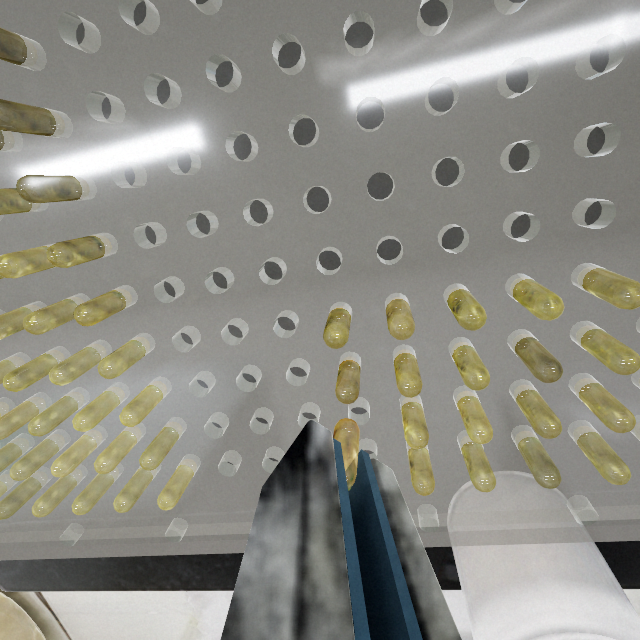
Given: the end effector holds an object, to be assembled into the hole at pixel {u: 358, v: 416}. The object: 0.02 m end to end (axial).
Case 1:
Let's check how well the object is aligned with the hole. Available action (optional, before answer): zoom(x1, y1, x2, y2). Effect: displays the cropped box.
zoom(240, 300, 410, 470)
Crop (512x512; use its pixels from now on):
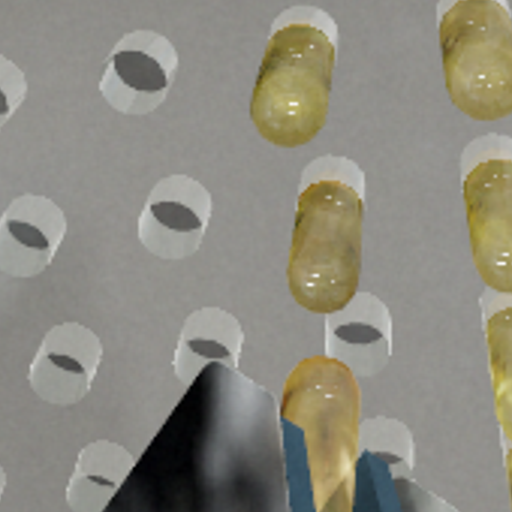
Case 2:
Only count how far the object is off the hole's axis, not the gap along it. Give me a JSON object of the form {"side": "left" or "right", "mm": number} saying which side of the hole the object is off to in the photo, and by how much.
{"side": "left", "mm": 2.8}
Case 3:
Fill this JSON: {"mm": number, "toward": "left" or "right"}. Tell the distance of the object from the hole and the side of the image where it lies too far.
{"mm": 2.8, "toward": "left"}
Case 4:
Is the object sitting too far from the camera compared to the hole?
No
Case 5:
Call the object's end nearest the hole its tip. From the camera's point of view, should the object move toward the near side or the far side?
Toward the far side.
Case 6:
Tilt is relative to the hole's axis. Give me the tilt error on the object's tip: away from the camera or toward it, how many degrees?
Toward the camera, 4°
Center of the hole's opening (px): (357, 350)
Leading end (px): (324, 369)
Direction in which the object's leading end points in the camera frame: [0.13, -0.41, 0.90]
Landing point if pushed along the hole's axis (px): (334, 258)
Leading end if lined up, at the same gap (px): (351, 473)
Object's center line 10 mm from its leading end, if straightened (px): (316, 454)
